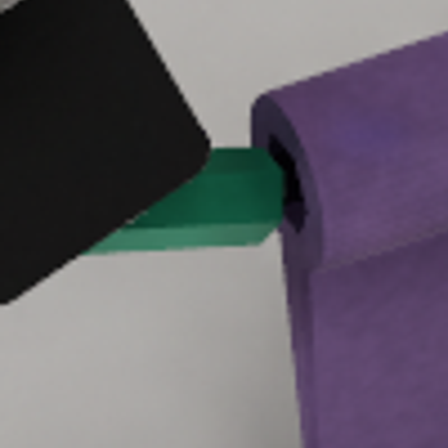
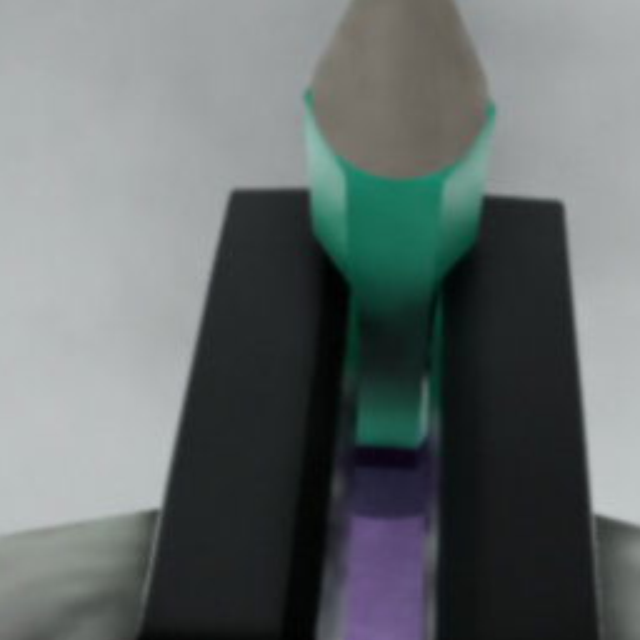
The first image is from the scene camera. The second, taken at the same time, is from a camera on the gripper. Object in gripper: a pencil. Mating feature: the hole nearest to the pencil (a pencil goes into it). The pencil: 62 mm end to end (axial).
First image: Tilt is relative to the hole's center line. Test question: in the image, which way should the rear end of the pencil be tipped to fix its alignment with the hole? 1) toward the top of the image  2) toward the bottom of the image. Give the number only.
2
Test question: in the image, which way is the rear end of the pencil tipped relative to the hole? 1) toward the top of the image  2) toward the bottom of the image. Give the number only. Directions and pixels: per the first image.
1
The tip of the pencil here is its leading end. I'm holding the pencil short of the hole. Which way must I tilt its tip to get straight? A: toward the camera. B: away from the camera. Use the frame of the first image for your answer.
A
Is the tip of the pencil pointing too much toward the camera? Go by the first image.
No
